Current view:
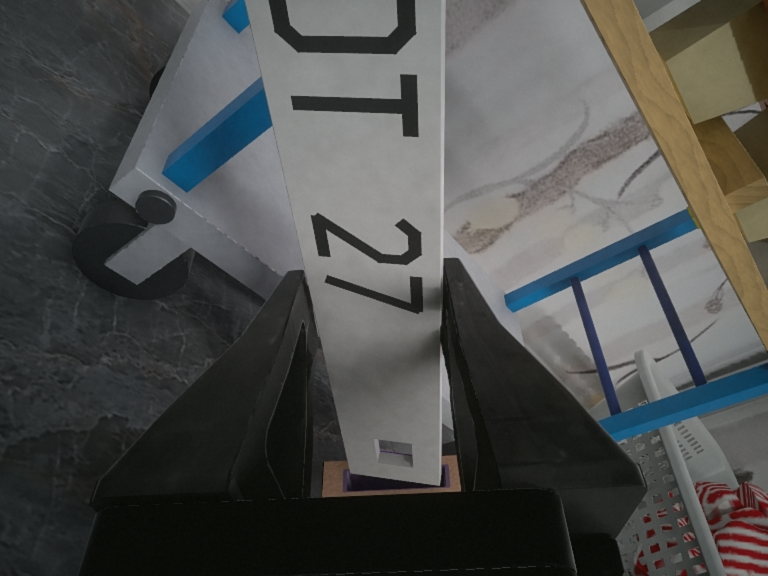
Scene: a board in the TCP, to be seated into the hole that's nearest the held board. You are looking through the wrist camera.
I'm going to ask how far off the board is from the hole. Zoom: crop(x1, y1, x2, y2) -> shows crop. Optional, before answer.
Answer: crop(220, 220, 530, 530)
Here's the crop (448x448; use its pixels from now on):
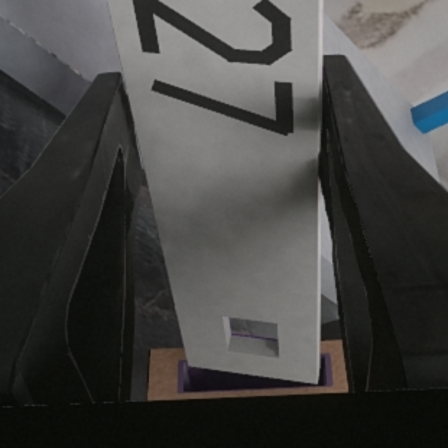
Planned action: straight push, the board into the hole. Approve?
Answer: No. Twist the board 11 degrees counterclockwise, as seen from its tail end. Then guide it straight in.
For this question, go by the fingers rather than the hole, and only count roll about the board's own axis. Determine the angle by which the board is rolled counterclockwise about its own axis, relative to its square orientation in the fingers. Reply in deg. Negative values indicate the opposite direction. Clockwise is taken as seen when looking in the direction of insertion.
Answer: -11
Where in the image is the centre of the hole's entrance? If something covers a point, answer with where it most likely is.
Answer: (254, 373)
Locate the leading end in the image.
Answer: (253, 366)
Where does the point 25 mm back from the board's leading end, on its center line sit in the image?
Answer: (248, 317)
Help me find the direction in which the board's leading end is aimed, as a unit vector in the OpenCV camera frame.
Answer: [0.06, 0.69, 0.72]
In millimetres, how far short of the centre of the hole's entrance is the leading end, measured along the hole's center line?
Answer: 4 mm
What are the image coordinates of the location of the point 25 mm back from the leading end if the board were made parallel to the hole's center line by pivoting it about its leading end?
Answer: (246, 319)
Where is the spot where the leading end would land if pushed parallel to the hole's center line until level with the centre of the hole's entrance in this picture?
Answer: (254, 373)
